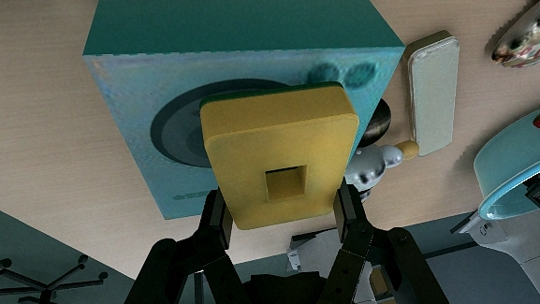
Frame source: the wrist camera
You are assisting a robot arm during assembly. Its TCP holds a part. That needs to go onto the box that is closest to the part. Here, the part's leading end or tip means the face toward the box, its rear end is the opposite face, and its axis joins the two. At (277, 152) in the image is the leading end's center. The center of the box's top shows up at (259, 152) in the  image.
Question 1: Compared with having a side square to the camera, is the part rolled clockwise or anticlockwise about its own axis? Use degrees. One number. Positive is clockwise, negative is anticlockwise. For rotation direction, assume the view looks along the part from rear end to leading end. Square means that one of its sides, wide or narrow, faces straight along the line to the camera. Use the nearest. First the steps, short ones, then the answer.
Across its leading end, its midline runs from (219, 162) to (332, 143)
Square to the camera, that would run from (221, 164) to (333, 140)
So it's rolled about 5° clockwise
Answer: 5
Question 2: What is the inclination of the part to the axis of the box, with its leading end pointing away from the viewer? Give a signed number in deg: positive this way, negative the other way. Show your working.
Leading end at (277, 152)
20 mm back along its center line: (284, 181)
If it were straight, that would be at (285, 180)
The difference has a component of 0.8 px away from the viewer
At about 0.96 px/mm, that's 0.8 / 0.96 = 0.8 mm
Its rear end leans asin(0.8 / 20) = 2° that way, so its leading end points toward the viewer
Answer: -2
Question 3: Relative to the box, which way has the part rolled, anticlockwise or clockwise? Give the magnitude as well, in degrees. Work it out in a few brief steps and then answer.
Across its leading end, its midline runs from (219, 162) to (332, 143)
Matched to the box, that would run from (218, 158) to (331, 147)
So it's rolled about 6° anticlockwise
Answer: anticlockwise, 6°
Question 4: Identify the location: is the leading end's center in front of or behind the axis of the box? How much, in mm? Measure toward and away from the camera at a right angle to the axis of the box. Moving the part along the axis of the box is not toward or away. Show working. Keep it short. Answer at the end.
Leading end at (277, 152), box at (259, 152)
Gap along the axis ≈ 18.5 mm
Pushed straight on, it lands at (271, 129)
Its miss has a component of 19.3 px toward the viewer
Scale that way ≈ 1.0 px/mm
Offset = 19.3 / 1.0 = 19.3 mm
Answer: in front, 19.3 mm
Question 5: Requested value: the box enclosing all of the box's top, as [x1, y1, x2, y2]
[72, 46, 405, 220]
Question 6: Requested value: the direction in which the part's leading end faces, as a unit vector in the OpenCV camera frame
[-0.22, -0.83, 0.52]
